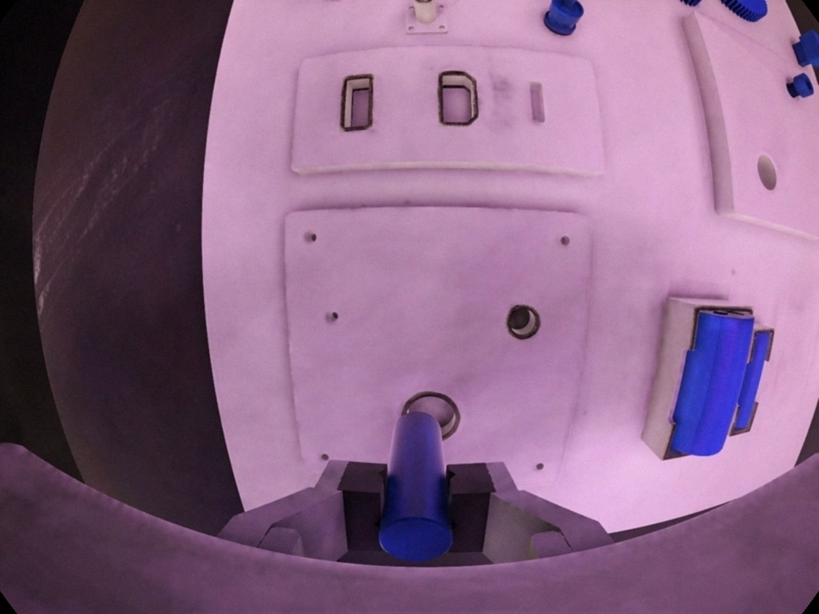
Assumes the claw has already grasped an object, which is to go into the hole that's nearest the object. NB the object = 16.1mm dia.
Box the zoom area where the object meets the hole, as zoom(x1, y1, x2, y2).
zoom(330, 340, 550, 560)
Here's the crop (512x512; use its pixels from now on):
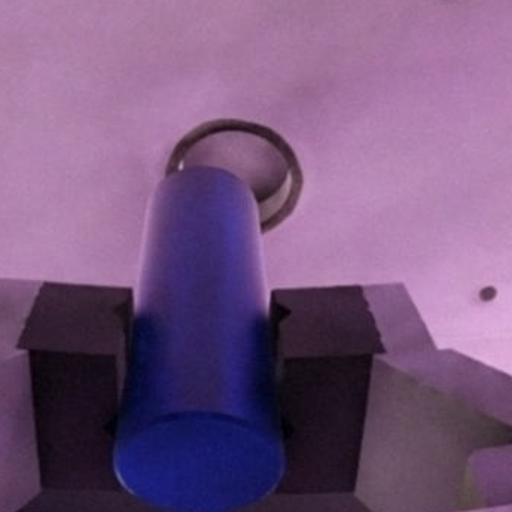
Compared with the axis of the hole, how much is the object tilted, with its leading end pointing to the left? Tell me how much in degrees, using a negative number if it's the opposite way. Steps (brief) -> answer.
Leading end at (202, 212)
30 mm back along its center line: (200, 345)
If it were straight, that would be at (179, 340)
The difference has a component of 21.0 px to the right
At about 8.96 px/mm, that's 21.0 / 8.96 = 2.3 mm
Its tail end leans asin(2.3 / 30) = 4° that way, so its leading end points to the left
=> +4
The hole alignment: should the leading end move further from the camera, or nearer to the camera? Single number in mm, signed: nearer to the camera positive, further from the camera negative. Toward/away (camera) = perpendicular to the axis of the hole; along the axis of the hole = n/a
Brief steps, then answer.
Leading end at (202, 212), hole at (233, 182)
Gap along the axis ≈ 15.0 mm
Pushed straight in, it lands at (210, 166)
Its miss has a component of 12.3 px nearer to the camera
Scale that way ≈ 5.4 px/mm
Offset = 12.3 / 5.4 = 2.3 mm
=> -2.3
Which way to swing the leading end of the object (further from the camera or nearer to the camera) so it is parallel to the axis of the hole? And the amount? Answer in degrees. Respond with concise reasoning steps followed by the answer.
Leading end at (202, 212)
30 mm back along its center line: (200, 345)
If it were straight, that would be at (179, 340)
The difference has a component of 2.7 px further from the camera
At about 6.62 px/mm, that's 2.7 / 6.62 = 0.4 mm
Its tail end leans asin(0.4 / 30) = 1° that way, so its leading end points nearer to the camera
=> 1° further
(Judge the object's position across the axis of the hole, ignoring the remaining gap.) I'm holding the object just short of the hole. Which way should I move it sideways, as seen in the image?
Right.
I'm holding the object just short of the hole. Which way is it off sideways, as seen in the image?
Left.
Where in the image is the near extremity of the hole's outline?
(241, 130)
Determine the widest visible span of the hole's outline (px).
114
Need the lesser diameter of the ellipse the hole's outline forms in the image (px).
98
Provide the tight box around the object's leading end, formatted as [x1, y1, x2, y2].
[147, 164, 257, 256]
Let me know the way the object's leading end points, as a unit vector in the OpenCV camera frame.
[0.03, -0.18, 0.98]
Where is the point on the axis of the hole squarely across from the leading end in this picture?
(228, 229)
